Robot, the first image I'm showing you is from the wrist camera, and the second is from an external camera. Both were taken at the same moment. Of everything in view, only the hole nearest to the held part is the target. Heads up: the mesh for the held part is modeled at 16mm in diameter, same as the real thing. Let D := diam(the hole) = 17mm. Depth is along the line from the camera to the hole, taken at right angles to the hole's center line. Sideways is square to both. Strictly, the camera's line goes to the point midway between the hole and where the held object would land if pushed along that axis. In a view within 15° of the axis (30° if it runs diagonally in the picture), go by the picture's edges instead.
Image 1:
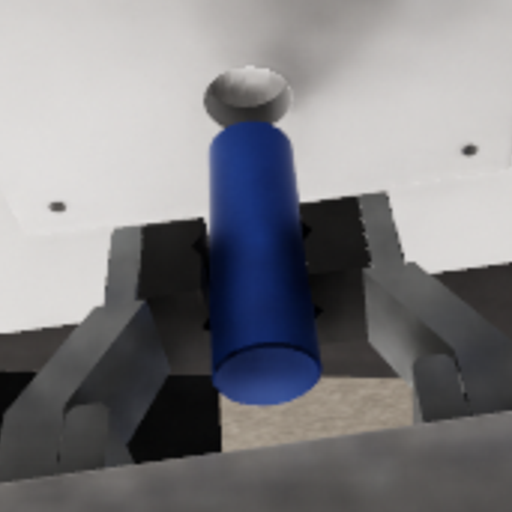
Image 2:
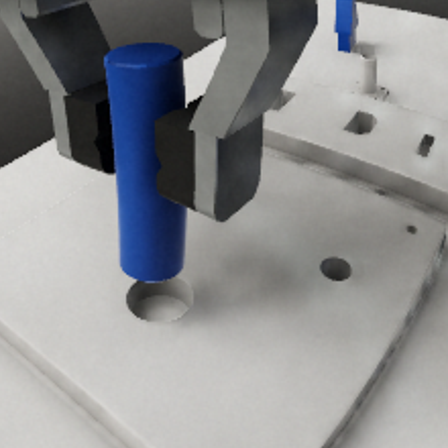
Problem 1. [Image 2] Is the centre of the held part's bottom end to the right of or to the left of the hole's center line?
Left
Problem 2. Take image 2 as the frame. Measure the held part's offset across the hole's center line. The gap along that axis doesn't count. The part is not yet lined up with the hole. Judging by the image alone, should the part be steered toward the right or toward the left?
Toward the right
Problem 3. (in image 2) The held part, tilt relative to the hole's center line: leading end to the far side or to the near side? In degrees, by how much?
3° to the near side
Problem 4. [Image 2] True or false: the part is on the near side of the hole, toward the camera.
True
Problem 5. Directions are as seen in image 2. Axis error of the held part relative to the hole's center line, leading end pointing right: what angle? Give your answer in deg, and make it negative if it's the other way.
-3
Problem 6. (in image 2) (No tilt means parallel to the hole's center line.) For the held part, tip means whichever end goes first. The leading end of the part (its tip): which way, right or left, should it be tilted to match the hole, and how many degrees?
Right, 3°
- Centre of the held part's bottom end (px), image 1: (250, 151)
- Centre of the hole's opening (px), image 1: (248, 100)
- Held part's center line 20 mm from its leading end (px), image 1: (256, 229)
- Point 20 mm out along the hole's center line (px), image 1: (254, 175)
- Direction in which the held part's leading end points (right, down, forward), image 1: [-0.10, -0.65, 0.75]
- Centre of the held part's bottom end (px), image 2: (151, 262)
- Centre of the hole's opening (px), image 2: (159, 296)
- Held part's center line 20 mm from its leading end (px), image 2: (152, 185)
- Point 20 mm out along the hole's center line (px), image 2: (158, 230)
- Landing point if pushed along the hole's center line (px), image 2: (152, 300)
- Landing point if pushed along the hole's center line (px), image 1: (246, 108)
